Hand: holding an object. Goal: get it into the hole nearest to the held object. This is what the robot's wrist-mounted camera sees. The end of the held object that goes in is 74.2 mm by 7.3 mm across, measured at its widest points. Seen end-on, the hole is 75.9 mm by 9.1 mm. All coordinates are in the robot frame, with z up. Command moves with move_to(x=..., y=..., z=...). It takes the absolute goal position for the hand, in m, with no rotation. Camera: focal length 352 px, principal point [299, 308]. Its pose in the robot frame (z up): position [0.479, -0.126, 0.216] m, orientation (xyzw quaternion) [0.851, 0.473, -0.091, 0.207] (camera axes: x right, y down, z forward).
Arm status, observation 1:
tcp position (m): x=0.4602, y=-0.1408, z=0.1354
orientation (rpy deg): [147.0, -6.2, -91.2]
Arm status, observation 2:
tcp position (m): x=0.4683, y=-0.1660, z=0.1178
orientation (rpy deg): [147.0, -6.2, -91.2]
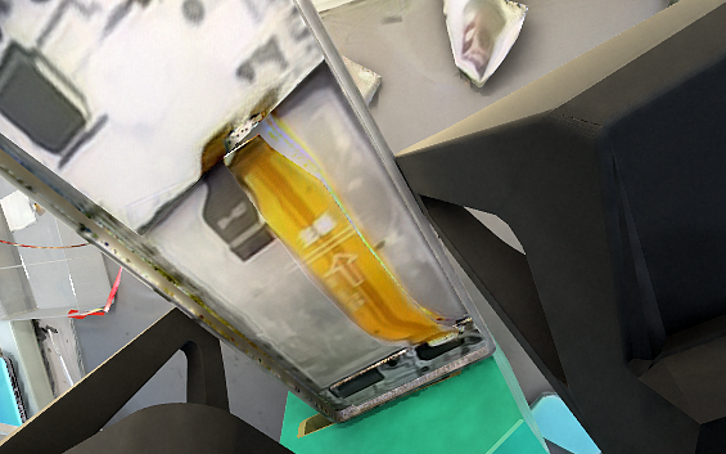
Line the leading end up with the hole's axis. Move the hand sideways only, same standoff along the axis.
move_to(x=0.4666, y=-0.1871, z=0.1140)
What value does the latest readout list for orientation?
[147.0, -6.2, -91.2]
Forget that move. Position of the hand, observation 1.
x=0.4602, y=-0.1408, z=0.1354
